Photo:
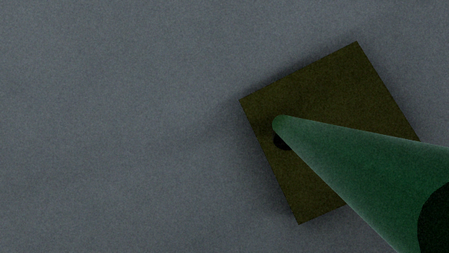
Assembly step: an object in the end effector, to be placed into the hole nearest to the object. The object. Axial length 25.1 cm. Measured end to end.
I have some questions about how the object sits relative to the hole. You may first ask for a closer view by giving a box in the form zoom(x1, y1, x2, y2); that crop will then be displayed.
zoom(220, 70, 320, 170)
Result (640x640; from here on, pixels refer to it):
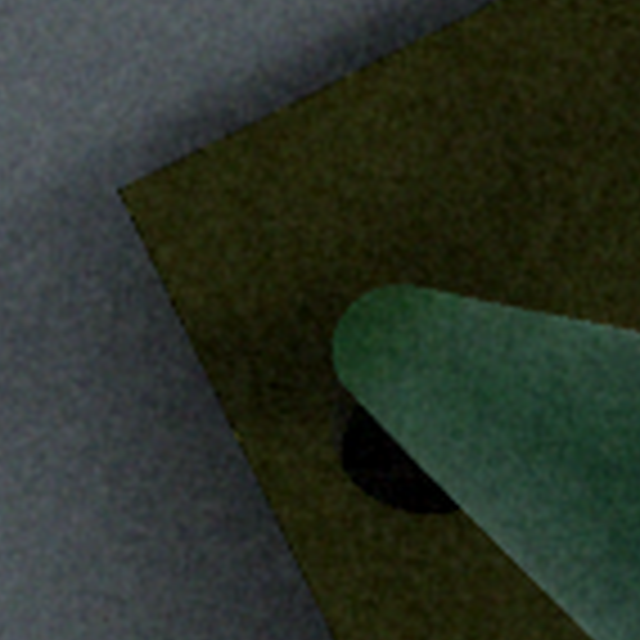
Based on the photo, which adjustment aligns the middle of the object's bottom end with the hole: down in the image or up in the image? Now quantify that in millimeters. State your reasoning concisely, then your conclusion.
Leading end at [396, 346], hole at [433, 413]
Gap along the axis ≈ 5.0 mm
Pushed straight in, it lands at [397, 360]
Its miss has a component of 53.7 px up in the image
Scale that way ≈ 15.47 px/mm
Offset = 53.7 / 15.47 = 3.5 mm
Final answer: 3.5 mm down
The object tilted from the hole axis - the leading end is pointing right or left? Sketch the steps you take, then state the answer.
Leading end at [396, 346]
50 mm back along its center line: [559, 421]
If it were straight, that would be at [365, 89]
The difference has a component of 180.2 px right
At about 29.27 px/mm, that's 180.2 / 29.27 = 6.2 mm
Its upper end leans asin(6.2 / 50) = 7° that way, so its leading end points left
Final answer: Left
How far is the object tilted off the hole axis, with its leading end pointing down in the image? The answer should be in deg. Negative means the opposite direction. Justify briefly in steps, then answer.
Leading end at [396, 346]
50 mm back along its center line: [559, 421]
If it were straight, that would be at [365, 89]
The difference has a component of 328.6 px down in the image
At about 27.75 px/mm, that's 328.6 / 27.75 = 11.8 mm
Its upper end leans asin(11.8 / 50) = 14° that way, so its leading end points up in the image
Final answer: -14
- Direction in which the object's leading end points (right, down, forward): [0.09, -0.06, 0.99]
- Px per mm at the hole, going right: 16.1
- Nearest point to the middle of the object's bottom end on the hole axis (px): [432, 401]
